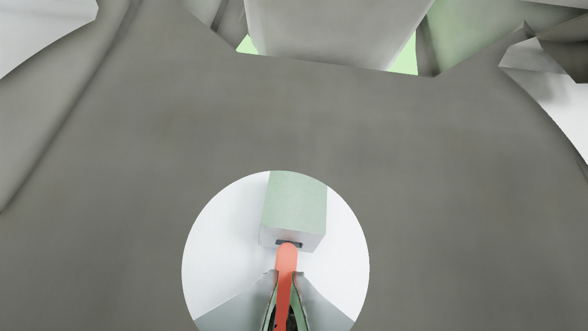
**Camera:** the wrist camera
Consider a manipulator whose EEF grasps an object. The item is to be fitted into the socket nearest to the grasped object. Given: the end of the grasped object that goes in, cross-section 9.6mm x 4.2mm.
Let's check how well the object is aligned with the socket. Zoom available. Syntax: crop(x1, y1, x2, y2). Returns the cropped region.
crop(220, 200, 350, 330)
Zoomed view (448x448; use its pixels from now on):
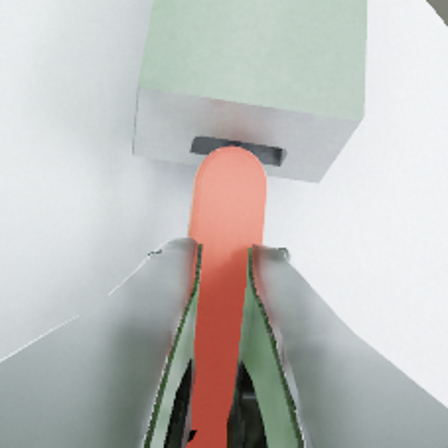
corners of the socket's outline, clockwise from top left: [194, 134], [289, 149], [280, 166], [189, 152]
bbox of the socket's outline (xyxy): [189, 134, 289, 166]
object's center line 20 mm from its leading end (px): [218, 316]
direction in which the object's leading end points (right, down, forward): [0.08, -0.90, 0.42]
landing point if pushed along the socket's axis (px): [234, 142]
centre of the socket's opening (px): [238, 151]
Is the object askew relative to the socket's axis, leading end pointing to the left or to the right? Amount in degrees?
left, 2°
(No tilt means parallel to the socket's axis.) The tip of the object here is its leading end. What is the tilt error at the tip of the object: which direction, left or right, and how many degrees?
Left, 2°
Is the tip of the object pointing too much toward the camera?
Yes
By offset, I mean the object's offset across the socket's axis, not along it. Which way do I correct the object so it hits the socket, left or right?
right
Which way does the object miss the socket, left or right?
left
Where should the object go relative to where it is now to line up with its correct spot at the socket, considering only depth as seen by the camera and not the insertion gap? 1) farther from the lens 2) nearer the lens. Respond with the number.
1
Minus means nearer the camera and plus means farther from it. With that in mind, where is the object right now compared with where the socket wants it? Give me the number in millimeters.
-3.3 mm
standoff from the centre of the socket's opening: 0.7 mm
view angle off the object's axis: 82°
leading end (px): [233, 147]
